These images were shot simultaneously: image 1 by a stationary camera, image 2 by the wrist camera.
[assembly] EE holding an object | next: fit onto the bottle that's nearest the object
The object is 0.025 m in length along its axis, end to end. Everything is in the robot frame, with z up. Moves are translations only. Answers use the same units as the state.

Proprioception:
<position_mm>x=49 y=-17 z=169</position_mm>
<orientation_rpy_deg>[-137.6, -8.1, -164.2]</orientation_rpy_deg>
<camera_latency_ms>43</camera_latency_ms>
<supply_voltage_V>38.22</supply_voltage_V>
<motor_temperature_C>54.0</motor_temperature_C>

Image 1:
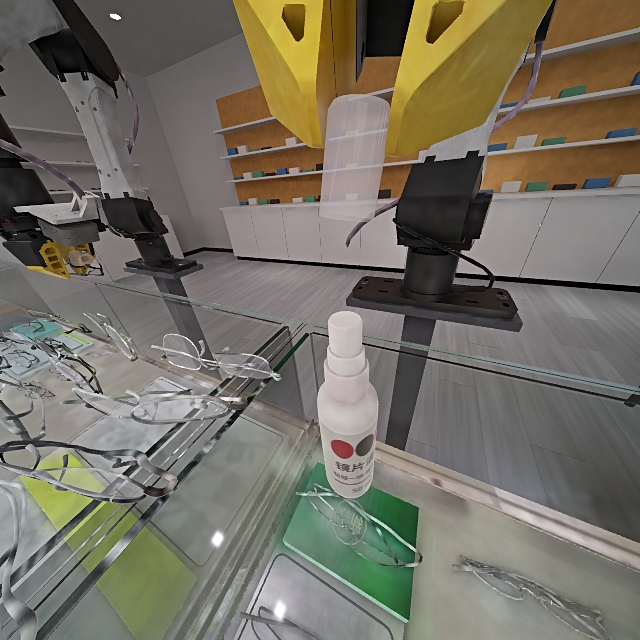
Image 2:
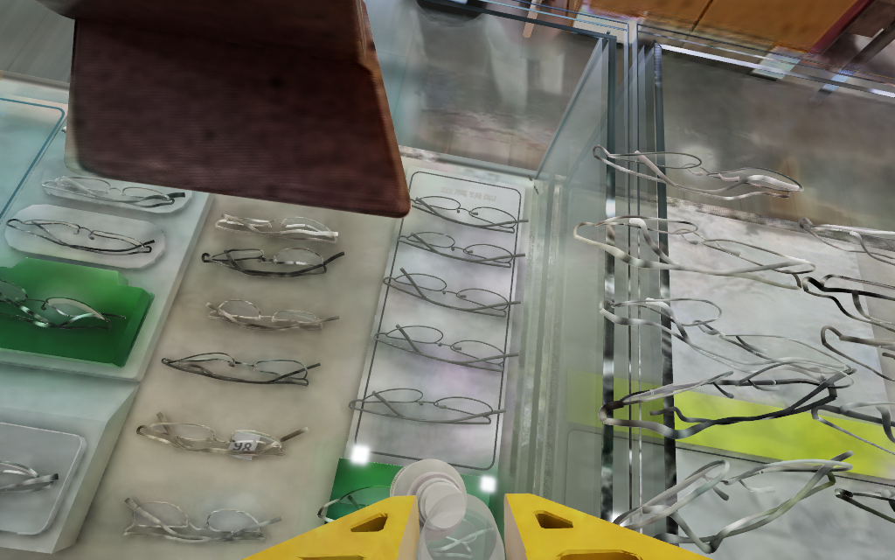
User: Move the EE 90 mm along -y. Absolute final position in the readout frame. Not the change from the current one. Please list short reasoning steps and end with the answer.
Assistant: Now at x=49 y=-17 z=169
Move by x=0 y=-90 z=0
x: 49 + 0 = 49
y: -17 - 90 = -107
z: 169 + 0 = 169
=> x=49 y=-107 z=169
